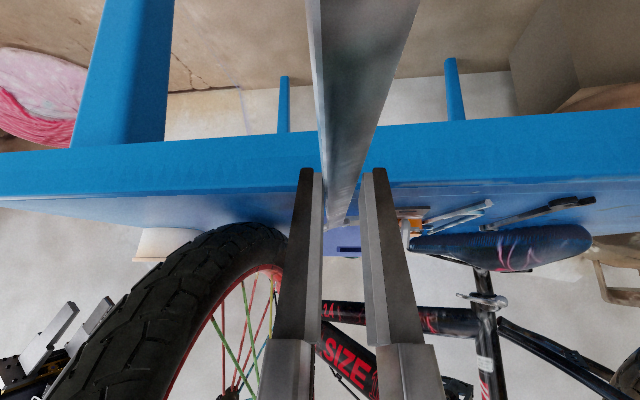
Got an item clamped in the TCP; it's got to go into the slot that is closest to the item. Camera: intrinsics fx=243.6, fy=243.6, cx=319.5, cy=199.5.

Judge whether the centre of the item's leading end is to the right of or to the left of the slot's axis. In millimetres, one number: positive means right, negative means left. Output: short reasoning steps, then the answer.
Leading end at (334, 227), slot at (350, 249)
Gap along the axis ≈ 45.4 mm
Pushed straight in, it lands at (339, 232)
Its miss has a component of 10.5 px left
Scale that way ≈ 0.92 px/mm
Offset = 10.5 / 0.92 = 11.4 mm
Answer: -11.4

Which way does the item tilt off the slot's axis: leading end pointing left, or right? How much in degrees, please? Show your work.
Leading end at (334, 227)
50 mm back along its center line: (335, 219)
If it were straight, that would be at (326, 218)
The difference has a component of 9.0 px right
At about 1.38 px/mm, that's 9.0 / 1.38 = 6.5 mm
Its tail end leans asin(6.5 / 50) = 7° that way, so its leading end points left
Answer: Left, 7 deg

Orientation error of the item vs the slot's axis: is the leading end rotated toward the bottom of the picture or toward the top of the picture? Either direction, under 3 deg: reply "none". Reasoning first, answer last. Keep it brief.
Leading end at (334, 227)
50 mm back along its center line: (335, 219)
If it were straight, that would be at (326, 218)
The difference has a component of 1.3 px toward the bottom of the picture
At about 1.37 px/mm, that's 1.3 / 1.37 = 0.9 mm
Its tail end leans asin(0.9 / 50) = 1° that way, so its leading end points toward the top of the picture
Answer: none

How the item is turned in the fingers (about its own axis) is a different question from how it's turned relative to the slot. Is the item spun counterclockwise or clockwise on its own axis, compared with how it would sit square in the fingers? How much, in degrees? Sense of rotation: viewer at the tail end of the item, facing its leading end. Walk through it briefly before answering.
Across its leading end, its midline runs from (324, 229) to (344, 224)
Square in the fingers, that would run from (324, 227) to (344, 227)
So it's rolled about 16° counterclockwise
Answer: Counterclockwise, 16 deg

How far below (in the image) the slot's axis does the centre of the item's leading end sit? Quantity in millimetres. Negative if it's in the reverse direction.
-18.2

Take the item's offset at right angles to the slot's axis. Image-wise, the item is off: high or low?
High

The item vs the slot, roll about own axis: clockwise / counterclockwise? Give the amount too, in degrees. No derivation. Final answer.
Counterclockwise, 16 deg

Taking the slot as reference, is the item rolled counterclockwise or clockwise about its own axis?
Counterclockwise

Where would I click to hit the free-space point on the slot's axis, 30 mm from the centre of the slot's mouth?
(348, 247)

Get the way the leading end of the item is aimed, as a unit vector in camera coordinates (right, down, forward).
[0.04, 0.22, 0.98]

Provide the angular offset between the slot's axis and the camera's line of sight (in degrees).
4 deg
